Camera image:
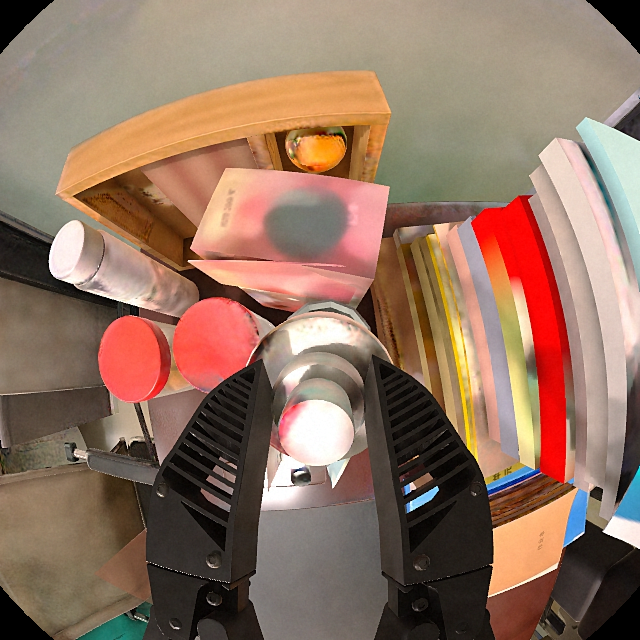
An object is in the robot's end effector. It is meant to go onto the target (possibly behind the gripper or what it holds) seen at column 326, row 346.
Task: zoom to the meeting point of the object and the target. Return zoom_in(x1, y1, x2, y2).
zoom_in(180, 250, 430, 500)
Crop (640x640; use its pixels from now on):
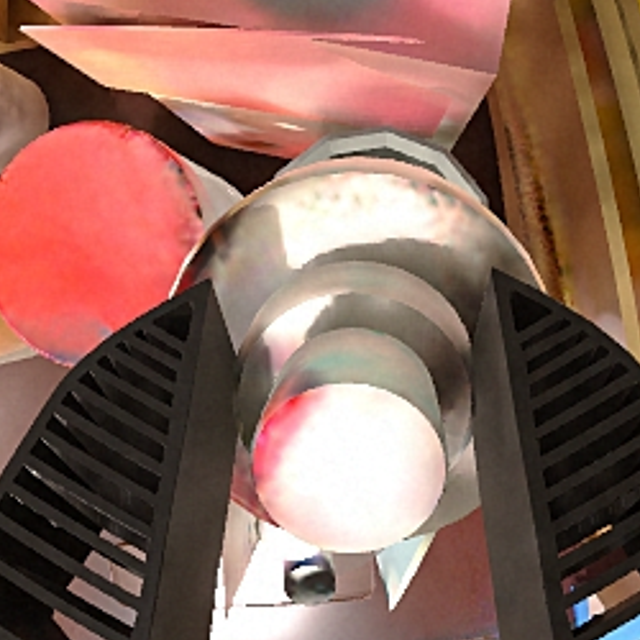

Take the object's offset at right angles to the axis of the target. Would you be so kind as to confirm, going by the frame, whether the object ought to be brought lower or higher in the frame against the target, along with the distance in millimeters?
Higher, 16.0 mm

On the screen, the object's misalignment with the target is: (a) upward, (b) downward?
(b) downward

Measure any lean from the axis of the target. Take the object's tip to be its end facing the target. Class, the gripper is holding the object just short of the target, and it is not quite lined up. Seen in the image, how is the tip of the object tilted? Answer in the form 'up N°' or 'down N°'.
up 10°

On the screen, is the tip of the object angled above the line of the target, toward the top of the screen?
Yes

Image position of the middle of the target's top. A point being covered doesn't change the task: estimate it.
(373, 247)

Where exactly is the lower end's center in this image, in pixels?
(360, 333)

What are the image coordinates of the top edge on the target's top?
(373, 126)

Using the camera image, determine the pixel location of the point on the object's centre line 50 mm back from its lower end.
(350, 453)

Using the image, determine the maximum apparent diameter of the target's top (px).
243 px

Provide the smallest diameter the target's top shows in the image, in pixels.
239 px

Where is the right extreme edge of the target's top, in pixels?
(495, 246)

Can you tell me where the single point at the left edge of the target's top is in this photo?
(252, 246)

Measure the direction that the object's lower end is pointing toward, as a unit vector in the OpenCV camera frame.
[0.03, -0.06, 1.00]

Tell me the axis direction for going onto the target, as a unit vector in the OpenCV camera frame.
[0.03, 0.12, 0.99]

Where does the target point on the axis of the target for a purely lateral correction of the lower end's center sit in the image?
(373, 242)

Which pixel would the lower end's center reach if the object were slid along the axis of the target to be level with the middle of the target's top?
(364, 319)

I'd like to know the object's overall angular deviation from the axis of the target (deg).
10°
